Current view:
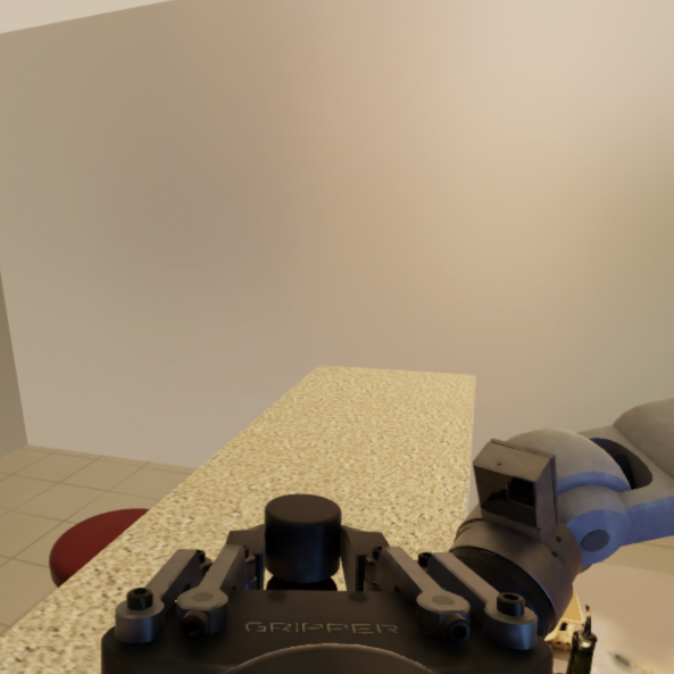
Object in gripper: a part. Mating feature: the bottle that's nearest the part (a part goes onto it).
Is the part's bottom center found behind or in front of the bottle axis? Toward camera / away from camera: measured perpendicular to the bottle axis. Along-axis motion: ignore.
Behind
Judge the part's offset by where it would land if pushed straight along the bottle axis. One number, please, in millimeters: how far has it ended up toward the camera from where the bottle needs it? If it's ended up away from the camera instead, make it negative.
-12.1 mm
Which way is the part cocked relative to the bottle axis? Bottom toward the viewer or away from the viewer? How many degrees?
Toward, 5°
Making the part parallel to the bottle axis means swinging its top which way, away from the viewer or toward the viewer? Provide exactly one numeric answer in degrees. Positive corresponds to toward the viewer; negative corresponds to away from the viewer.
5
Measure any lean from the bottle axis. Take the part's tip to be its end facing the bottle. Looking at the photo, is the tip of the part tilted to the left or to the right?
To the left.
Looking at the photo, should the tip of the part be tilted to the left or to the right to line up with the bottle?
To the right.
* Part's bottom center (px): (301, 562)
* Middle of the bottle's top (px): (301, 587)
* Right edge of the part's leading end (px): (339, 563)
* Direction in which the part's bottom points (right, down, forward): [-0.01, 0.98, 0.20]
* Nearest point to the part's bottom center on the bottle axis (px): (301, 580)
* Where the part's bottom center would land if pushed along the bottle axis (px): (301, 568)
